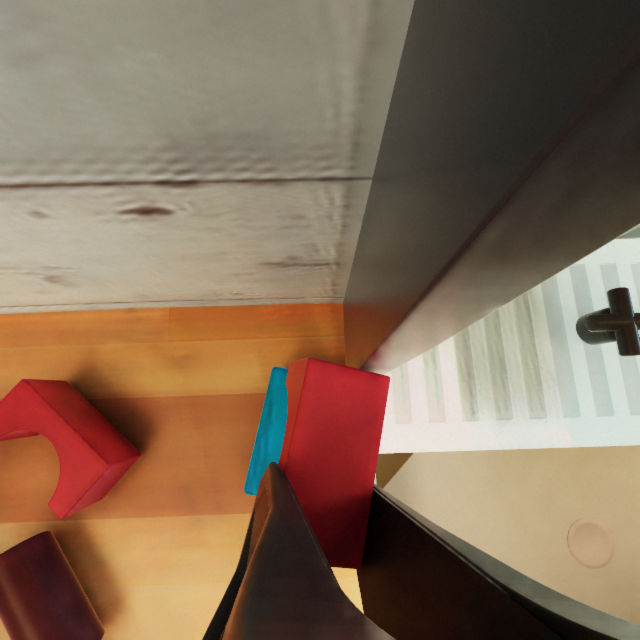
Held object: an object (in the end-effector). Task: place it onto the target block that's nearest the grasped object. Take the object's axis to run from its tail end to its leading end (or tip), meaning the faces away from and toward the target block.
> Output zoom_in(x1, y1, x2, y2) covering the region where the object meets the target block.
zoom_in(170, 310, 430, 570)
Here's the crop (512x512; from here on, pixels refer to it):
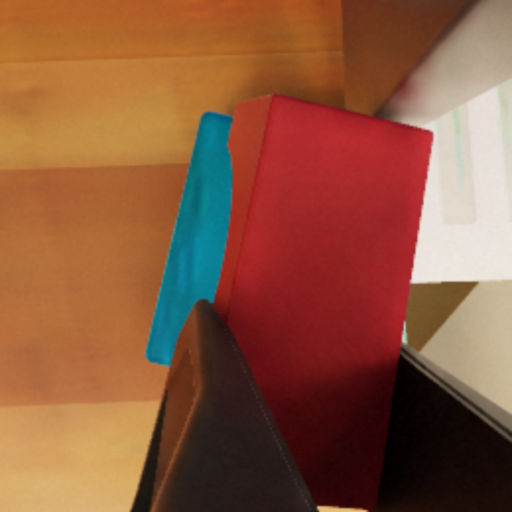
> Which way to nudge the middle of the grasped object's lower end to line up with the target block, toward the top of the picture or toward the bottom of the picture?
up
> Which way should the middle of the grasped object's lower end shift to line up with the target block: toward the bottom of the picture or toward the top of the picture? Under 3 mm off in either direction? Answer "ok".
ok
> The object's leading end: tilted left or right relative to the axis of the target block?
left
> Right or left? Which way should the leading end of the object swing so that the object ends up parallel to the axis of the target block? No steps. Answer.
right
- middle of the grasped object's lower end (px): x=275, y=267
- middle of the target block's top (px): x=235, y=245
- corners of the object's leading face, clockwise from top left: x=235, y=101, x=370, y=132, x=315, y=440, x=164, y=423
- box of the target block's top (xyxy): [141, 110, 323, 392]
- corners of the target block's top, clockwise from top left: x=200, y=110, x=323, y=136, x=273, y=392, x=141, y=362
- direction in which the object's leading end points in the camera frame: [-0.30, 0.16, 0.94]
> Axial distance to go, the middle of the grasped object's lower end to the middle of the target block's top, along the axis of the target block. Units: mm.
Can't tell exactly when looking along the axis: roughly 6 to 24 mm. A look from the side would help.
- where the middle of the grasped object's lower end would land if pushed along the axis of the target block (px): x=277, y=253
